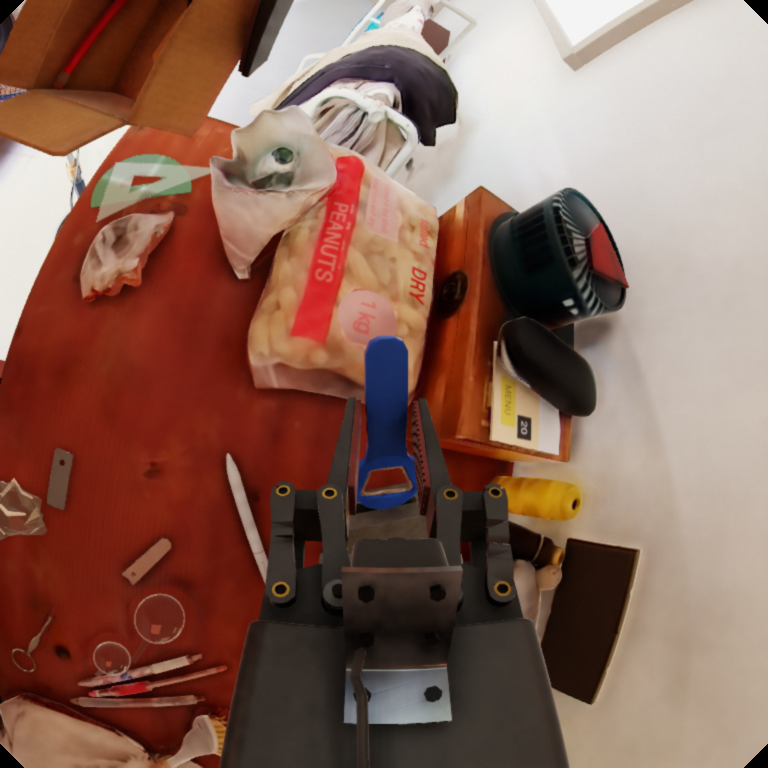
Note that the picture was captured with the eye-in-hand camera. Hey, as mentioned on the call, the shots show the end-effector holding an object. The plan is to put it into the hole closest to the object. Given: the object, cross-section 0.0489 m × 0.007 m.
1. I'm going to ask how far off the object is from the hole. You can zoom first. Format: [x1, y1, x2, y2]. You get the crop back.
[220, 350, 500, 630]
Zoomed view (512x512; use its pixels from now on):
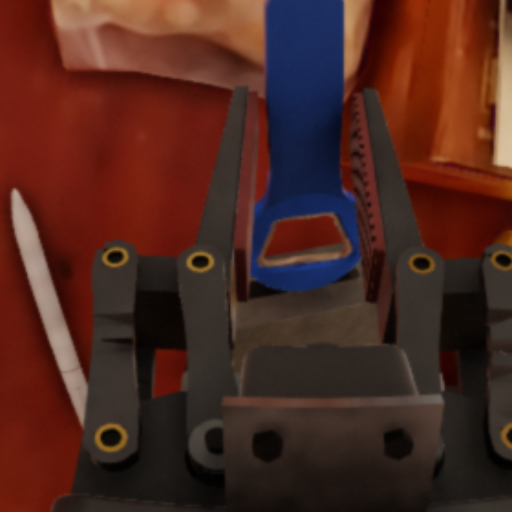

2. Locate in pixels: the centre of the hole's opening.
(297, 281)

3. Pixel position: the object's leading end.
(304, 286)

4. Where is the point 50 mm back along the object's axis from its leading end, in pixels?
(304, 183)

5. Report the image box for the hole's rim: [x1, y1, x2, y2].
[232, 262, 361, 301]

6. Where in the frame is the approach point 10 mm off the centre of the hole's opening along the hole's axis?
(297, 263)

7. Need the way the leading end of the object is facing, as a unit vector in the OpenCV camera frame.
[0.00, 0.91, 0.42]

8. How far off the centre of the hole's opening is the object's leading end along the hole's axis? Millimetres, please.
6.8 mm

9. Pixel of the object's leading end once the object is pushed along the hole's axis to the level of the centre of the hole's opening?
(304, 298)

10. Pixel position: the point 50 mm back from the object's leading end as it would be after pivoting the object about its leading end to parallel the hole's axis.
(306, 182)

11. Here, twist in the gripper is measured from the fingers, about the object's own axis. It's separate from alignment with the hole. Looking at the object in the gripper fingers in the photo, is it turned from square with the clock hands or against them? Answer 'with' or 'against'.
against

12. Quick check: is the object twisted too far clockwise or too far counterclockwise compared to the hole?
clockwise

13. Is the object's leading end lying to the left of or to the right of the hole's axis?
Right

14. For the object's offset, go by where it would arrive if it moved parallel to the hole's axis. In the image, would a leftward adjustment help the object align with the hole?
Yes

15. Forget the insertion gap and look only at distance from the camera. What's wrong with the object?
Too close to the camera.

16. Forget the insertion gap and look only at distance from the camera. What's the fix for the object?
Move it away from the camera.

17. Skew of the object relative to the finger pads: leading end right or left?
Right

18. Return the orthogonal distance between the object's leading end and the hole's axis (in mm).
10.4 mm
